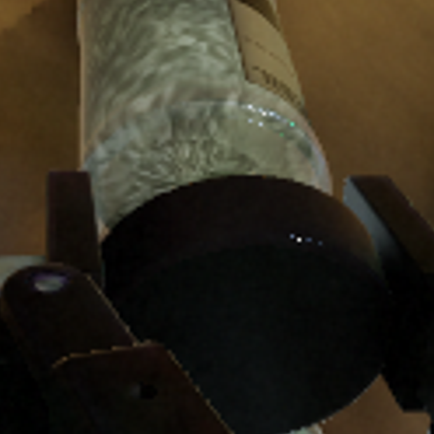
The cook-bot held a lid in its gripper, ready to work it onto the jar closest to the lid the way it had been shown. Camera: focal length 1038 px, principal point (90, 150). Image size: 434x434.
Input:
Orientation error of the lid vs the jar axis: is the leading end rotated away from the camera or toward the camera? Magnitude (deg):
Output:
Toward, 1 deg
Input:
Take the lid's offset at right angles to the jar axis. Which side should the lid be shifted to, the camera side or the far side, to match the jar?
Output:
The far side, 3 mm.
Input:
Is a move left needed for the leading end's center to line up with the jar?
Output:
Yes
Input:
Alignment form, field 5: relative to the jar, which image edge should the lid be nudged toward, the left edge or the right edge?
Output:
Left edge
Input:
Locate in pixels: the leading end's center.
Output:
(230, 286)
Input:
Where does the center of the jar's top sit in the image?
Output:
(204, 211)
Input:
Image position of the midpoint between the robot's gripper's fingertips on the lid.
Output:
(212, 224)
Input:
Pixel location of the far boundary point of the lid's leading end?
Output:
(244, 380)
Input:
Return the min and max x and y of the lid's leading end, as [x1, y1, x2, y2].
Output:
[85, 174, 377, 381]
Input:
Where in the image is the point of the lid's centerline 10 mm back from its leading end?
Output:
(239, 335)
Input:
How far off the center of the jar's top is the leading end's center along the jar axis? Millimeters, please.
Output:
22 mm
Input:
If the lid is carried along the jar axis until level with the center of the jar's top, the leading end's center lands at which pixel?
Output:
(215, 198)
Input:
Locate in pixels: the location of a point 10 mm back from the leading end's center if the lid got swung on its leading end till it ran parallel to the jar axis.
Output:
(238, 334)
